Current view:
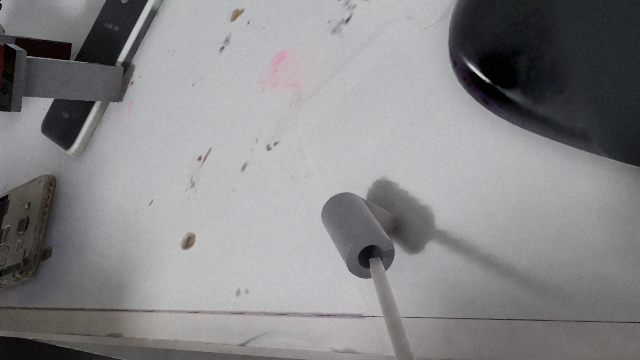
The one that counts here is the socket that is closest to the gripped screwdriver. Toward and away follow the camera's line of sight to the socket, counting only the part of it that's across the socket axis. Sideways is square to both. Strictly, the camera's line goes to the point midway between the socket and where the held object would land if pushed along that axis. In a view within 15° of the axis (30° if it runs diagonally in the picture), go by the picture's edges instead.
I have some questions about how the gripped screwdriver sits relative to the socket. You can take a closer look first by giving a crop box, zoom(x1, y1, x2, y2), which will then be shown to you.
zoom(340, 200, 440, 300)
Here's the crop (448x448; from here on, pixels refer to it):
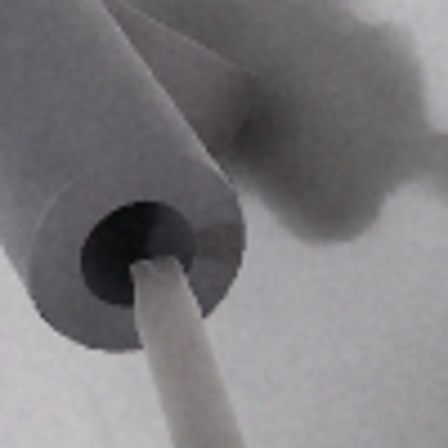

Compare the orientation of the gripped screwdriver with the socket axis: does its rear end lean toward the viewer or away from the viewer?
toward

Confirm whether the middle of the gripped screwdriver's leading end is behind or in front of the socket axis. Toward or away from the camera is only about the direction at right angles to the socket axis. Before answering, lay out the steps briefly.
Leading end at (150, 262), socket at (138, 254)
Gap along the axis ≈ 5.7 mm
Pushed straight in, it lands at (128, 227)
Its miss has a component of 28.5 px toward the viewer
Scale that way ≈ 10.42 px/mm
Offset = 28.5 / 10.42 = 2.7 mm
Answer: in front

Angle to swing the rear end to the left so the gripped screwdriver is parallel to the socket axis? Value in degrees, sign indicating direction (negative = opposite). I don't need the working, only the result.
-6
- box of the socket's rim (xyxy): [80, 201, 195, 307]
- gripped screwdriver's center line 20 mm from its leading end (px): (182, 363)
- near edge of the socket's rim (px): (111, 211)
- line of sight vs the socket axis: 35°
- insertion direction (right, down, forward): [-0.25, -0.40, 0.88]
